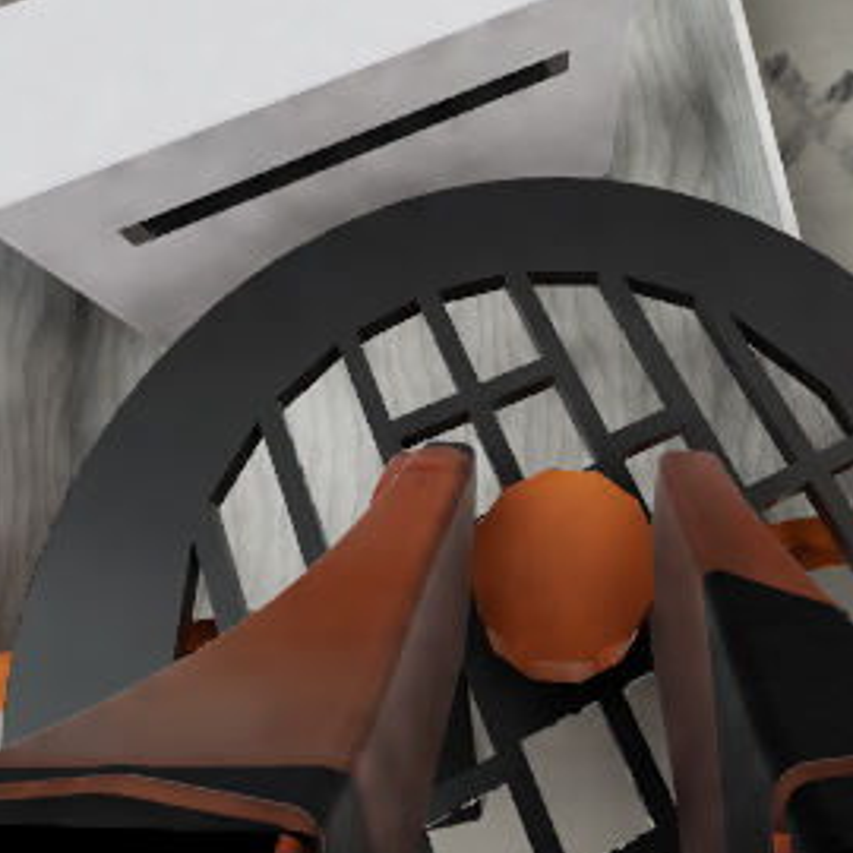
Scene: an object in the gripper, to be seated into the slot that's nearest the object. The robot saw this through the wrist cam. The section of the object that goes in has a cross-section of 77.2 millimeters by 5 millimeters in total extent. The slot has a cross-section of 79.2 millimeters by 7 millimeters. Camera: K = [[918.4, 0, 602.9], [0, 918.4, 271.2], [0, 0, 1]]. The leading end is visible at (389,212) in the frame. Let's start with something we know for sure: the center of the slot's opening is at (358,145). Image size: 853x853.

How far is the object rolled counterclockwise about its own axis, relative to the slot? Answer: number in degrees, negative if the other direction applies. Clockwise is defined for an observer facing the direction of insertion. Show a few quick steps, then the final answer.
Across its leading end, its midline runs from (309,240) to (465,185)
Matched to the slot, that would run from (311,244) to (465,181)
So it's rolled about 5° clockwise
=> -5
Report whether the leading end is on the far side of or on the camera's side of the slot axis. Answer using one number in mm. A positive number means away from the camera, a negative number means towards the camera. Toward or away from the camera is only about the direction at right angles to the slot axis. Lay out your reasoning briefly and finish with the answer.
Leading end at (389,212), slot at (358,145)
Gap along the axis ≈ 14.5 mm
Pushed straight in, it lands at (359,148)
Its miss has a component of 3.1 px away from the camera
Scale that way ≈ 2.74 px/mm
Offset = 3.1 / 2.74 = 1.1 mm
=> 1.1
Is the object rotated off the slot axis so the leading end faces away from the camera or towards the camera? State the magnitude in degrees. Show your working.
If it were straight, the object would be seen about 65° from end-on
It's seen about 54° from end-on
Its rear end leans 65 - 54 = 11° towards the camera, so its leading end points away from the camera
=> away, 11°
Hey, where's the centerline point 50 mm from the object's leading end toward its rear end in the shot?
(496,449)
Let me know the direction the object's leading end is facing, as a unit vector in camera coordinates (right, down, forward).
[-0.44, -0.78, 0.45]
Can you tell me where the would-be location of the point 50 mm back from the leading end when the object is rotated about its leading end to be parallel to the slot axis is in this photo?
(505,461)
